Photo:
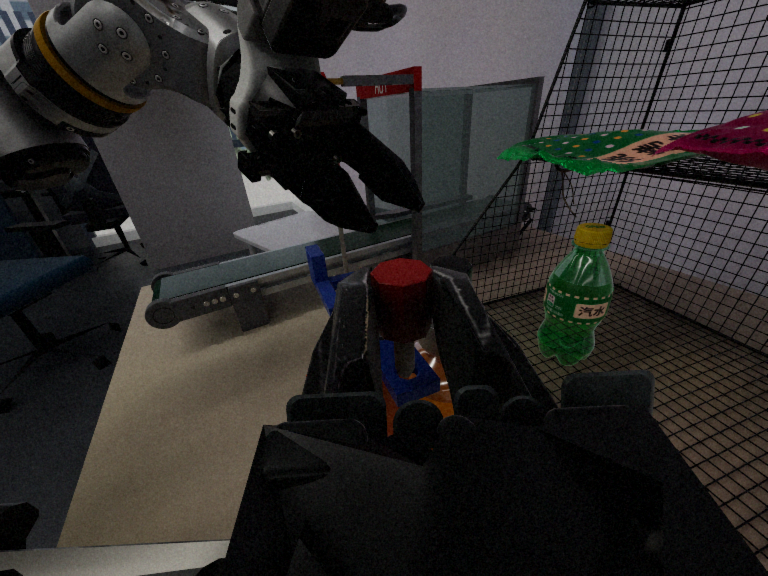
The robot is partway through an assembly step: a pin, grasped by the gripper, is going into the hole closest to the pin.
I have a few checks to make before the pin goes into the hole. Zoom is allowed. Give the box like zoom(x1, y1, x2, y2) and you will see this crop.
zoom(320, 290, 460, 430)
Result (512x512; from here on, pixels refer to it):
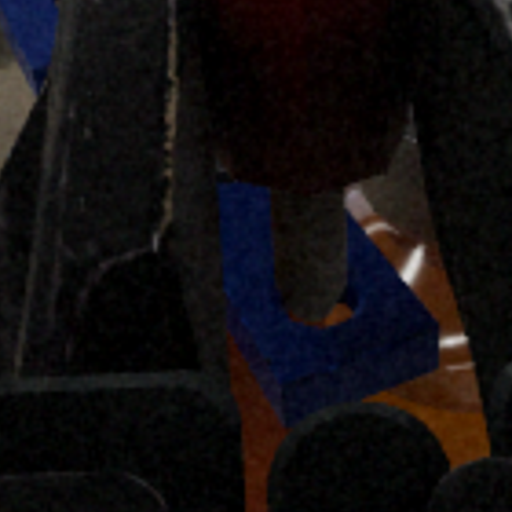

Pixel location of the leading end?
[311, 307]

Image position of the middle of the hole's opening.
[319, 290]

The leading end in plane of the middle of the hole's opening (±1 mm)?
No

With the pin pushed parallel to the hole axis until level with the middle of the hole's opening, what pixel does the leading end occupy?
[313, 344]

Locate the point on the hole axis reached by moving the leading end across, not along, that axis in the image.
[318, 254]

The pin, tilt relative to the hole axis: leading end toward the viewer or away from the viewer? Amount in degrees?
1 degree away

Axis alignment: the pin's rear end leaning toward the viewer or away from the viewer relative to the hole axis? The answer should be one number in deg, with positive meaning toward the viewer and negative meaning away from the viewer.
1

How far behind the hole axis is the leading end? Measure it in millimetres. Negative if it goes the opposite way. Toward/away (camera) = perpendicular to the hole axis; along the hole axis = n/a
-8

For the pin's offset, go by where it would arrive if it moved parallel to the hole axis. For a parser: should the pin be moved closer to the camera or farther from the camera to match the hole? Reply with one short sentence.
It should be moved farther from the camera.
